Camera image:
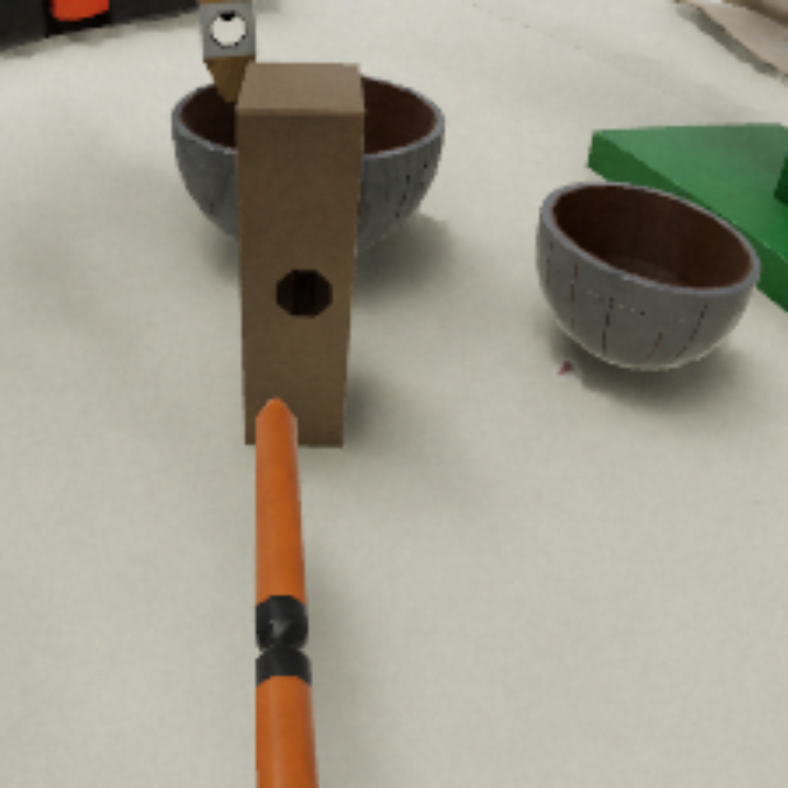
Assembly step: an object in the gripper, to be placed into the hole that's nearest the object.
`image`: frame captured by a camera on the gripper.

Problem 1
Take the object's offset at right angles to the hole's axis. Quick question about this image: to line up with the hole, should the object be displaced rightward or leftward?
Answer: It should be displaced rightward.

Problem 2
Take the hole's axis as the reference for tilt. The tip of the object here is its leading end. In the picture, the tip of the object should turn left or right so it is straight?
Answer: right

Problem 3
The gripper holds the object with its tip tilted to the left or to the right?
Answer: The tip is tilted to the left.

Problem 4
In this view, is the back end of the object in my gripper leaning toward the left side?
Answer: No

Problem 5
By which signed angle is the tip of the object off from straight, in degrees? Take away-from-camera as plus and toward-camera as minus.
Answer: +7°

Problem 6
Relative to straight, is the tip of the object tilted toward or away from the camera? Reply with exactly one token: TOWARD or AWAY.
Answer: AWAY

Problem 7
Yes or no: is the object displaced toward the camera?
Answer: No

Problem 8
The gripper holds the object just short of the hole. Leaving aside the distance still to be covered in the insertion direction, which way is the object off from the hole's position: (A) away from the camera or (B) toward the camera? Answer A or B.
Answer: A

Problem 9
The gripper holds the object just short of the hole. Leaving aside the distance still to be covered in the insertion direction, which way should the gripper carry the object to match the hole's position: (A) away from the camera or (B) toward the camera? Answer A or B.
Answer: B
